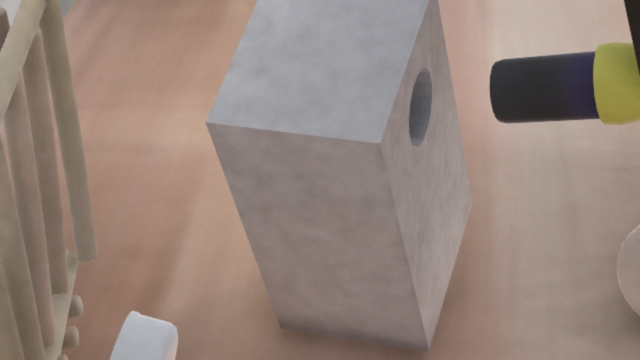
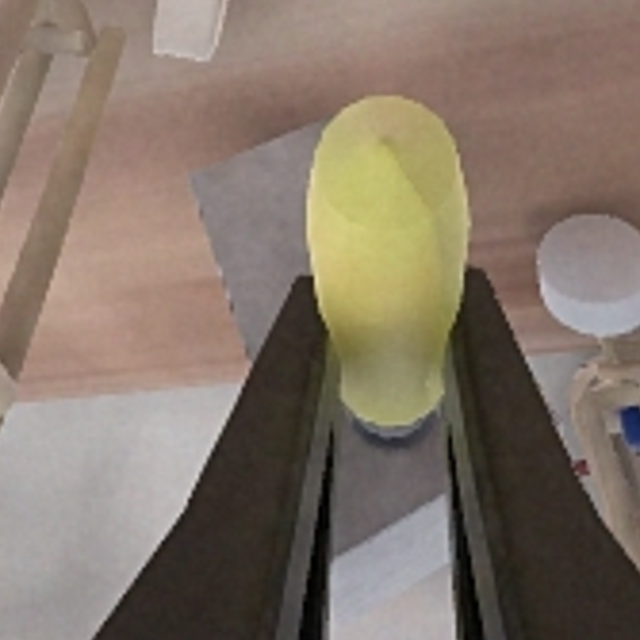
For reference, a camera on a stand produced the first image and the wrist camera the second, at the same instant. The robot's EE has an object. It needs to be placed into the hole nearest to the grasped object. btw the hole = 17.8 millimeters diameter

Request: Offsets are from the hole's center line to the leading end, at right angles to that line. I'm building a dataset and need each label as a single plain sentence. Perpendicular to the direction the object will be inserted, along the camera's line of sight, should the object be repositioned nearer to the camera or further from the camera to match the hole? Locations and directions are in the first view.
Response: It should be repositioned further from the camera.

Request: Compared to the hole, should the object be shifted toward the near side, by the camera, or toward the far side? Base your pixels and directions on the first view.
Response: Toward the far side, 3.1 mm.

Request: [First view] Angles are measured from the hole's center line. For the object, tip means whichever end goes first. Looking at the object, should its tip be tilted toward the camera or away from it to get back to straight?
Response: toward

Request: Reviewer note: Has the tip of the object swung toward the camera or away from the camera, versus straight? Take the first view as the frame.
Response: The tip has swung 6° away from the camera.

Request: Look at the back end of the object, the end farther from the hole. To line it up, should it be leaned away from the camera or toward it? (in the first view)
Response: Away

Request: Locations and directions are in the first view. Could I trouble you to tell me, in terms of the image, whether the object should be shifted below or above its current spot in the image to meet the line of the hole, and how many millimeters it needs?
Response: Below, 5.4 mm

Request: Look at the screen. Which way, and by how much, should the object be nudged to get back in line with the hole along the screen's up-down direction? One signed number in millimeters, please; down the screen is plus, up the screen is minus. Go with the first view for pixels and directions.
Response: +5.4 mm

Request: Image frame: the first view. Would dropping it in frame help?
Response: Yes

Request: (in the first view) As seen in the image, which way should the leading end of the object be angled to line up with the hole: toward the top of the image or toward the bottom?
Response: top

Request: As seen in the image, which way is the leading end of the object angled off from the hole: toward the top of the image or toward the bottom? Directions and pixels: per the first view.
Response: bottom

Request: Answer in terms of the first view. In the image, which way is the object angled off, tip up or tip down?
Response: Tip down
